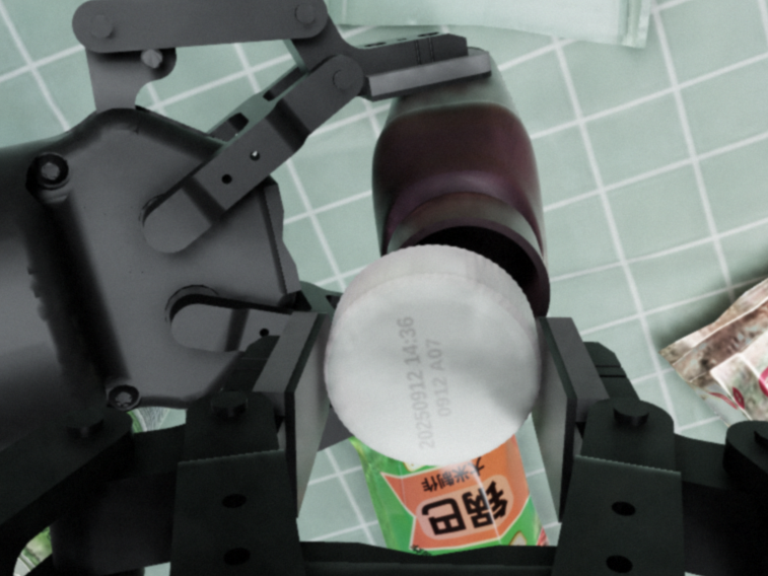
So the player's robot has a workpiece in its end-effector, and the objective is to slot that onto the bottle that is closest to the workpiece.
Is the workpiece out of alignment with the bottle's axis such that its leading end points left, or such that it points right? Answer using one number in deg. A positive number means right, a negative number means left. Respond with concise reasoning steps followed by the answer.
Leading end at (433, 337)
10 mm back along its center line: (432, 363)
If it were straight, that would be at (433, 362)
The difference has a component of 0.8 px left
At about 5.2 px/mm, that's 0.8 / 5.2 = 0.2 mm
Its back end leans asin(0.2 / 10) = 1° that way, so its leading end points right
Answer: 1
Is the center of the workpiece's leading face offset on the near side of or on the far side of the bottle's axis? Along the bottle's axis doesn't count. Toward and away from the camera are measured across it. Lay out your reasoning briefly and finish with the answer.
Leading end at (433, 337), bottle at (465, 297)
Gap along the axis ≈ 3.4 mm
Pushed straight on, it lands at (433, 329)
Its miss has a component of 31.6 px to the far side
Scale that way ≈ 4.37 px/mm
Offset = 31.6 / 4.37 = 7.2 mm
Answer: far side
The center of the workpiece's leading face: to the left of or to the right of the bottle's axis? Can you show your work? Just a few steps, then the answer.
Leading end at (433, 337), bottle at (465, 297)
Gap along the axis ≈ 3.4 mm
Pushed straight on, it lands at (433, 329)
Its miss has a component of 33.0 px left
Scale that way ≈ 4.83 px/mm
Offset = 33.0 / 4.83 = 6.8 mm
Answer: left
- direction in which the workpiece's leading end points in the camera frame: [0.01, -0.35, 0.94]
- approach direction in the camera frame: [0.00, -0.32, 0.95]
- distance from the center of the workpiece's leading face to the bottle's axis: 9.9 mm
